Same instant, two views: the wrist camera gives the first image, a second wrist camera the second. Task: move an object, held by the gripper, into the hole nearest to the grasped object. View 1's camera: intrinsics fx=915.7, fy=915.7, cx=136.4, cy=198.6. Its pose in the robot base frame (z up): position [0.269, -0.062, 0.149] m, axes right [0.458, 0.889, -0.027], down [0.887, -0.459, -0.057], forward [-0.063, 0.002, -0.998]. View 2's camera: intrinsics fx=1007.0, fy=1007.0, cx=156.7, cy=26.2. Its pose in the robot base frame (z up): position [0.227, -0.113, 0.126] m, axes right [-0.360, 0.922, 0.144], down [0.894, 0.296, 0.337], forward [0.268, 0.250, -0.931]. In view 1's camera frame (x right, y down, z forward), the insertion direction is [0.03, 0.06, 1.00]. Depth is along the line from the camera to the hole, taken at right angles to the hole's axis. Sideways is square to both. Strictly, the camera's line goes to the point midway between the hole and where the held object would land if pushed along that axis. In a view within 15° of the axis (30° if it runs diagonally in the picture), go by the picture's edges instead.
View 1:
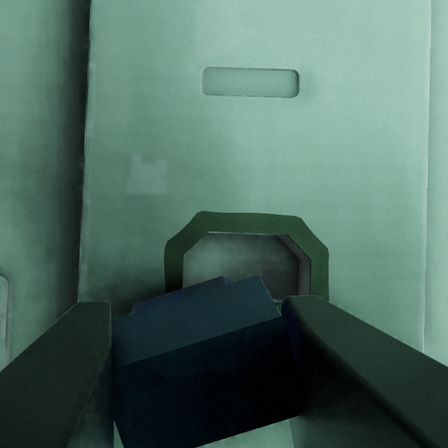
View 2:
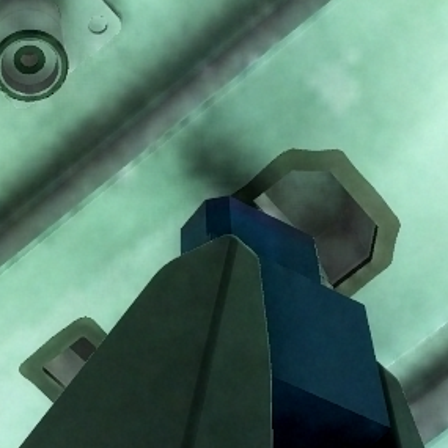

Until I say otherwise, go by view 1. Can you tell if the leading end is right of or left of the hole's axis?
left
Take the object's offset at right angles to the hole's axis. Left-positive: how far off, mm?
9.1 mm
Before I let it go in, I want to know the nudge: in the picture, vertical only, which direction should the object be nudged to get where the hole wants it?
Up
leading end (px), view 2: (253, 236)
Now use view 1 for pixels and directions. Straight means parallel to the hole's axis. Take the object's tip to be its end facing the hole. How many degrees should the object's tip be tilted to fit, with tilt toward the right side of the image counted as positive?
3°
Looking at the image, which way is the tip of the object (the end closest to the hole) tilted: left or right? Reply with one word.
left
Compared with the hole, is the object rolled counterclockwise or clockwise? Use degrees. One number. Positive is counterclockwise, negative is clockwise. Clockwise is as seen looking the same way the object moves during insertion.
22
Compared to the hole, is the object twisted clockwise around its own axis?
no
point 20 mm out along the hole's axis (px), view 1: (263, 269)
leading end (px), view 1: (186, 315)
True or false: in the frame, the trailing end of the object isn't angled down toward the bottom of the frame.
False
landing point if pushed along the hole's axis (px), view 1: (185, 312)
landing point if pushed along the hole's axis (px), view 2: (243, 213)
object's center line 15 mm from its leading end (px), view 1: (196, 354)
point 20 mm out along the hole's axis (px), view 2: (379, 316)
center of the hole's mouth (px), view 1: (248, 266)
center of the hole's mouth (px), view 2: (325, 223)
